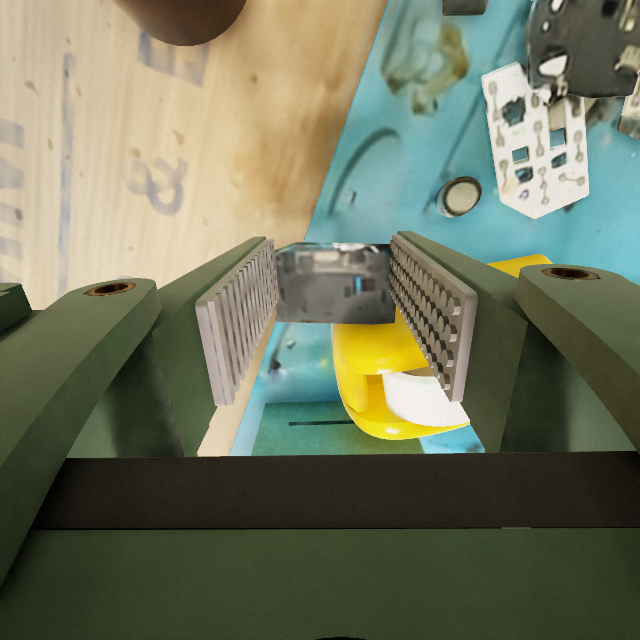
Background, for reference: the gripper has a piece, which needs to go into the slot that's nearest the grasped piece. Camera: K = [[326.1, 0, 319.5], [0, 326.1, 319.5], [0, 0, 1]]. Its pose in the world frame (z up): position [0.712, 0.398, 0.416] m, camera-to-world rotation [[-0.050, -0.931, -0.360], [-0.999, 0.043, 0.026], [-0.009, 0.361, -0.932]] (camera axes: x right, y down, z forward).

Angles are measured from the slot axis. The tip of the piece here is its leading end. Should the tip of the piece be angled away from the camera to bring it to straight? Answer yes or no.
no
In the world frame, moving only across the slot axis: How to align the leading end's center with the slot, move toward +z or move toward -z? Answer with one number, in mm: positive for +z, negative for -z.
-12
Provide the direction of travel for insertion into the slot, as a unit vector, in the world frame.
[-1.00, 0.01, 0.00]
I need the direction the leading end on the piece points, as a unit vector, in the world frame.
[-0.99, 0.00, -0.16]
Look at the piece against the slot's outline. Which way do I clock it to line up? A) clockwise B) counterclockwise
B
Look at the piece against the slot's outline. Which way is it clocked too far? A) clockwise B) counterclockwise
A
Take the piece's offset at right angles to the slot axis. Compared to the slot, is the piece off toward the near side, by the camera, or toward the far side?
Toward the near side, 12 mm.
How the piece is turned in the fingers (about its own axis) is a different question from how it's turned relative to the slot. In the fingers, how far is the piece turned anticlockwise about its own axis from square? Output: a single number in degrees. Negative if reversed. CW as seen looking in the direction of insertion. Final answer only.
-6
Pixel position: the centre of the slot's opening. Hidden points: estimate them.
(336, 422)
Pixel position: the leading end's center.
(333, 323)
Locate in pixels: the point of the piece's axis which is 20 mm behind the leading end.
(332, 277)
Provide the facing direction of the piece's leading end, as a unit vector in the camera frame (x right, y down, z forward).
[0.05, 0.86, 0.51]
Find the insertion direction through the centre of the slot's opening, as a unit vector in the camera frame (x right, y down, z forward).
[0.04, 0.93, 0.36]
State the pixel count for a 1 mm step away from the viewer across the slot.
1.3
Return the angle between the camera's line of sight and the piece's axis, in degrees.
59
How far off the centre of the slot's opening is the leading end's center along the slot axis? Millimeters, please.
59 mm
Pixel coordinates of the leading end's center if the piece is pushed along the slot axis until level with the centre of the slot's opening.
(337, 439)
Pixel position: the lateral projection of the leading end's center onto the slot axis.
(333, 312)
